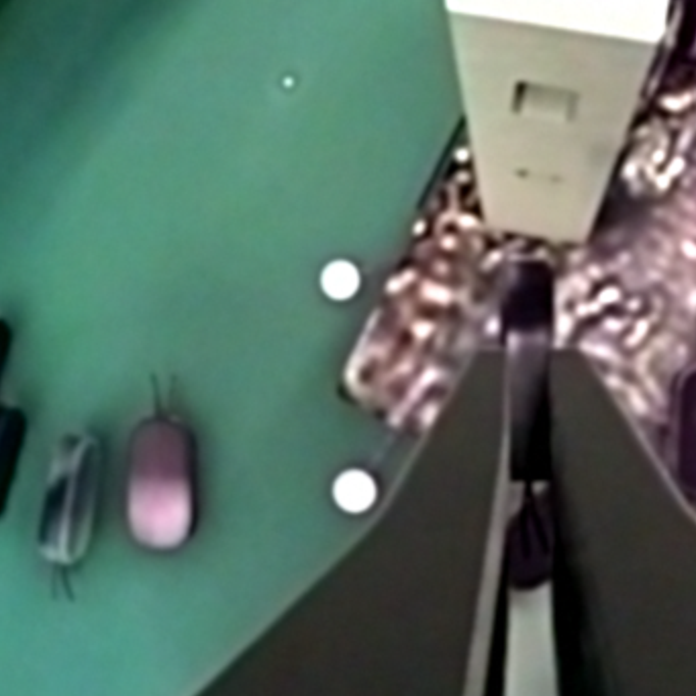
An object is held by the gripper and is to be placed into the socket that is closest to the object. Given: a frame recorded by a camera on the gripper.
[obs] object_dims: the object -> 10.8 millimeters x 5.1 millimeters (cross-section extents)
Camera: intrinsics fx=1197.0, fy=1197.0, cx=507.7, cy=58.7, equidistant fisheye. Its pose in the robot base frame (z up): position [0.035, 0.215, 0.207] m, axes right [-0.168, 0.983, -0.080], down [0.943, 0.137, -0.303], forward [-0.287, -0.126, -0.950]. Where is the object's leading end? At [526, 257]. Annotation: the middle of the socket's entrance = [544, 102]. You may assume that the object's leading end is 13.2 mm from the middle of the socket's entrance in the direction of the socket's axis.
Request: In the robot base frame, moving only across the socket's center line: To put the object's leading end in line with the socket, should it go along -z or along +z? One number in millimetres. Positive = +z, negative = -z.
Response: 8

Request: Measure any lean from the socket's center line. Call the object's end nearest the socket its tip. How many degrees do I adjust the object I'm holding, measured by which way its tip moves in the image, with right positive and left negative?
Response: 10°

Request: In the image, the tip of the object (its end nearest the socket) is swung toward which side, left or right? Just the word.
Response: left

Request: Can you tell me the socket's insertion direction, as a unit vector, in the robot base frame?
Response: [-1.00, 0.00, 0.00]

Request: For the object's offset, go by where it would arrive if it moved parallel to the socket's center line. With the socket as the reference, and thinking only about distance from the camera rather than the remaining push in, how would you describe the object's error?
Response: Further from the camera than the target

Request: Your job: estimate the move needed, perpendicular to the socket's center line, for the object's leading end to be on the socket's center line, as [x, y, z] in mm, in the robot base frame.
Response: [0.0, 0.0, 8.3]

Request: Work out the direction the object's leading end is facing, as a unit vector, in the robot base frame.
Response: [-0.98, -0.17, 0.02]
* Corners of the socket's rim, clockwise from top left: [509, 79], [581, 90], [574, 123], [510, 113]
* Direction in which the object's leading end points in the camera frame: [-0.01, -0.96, 0.29]
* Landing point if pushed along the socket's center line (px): [548, 125]
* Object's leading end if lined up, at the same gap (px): [520, 244]
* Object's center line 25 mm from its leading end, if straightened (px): [482, 514]
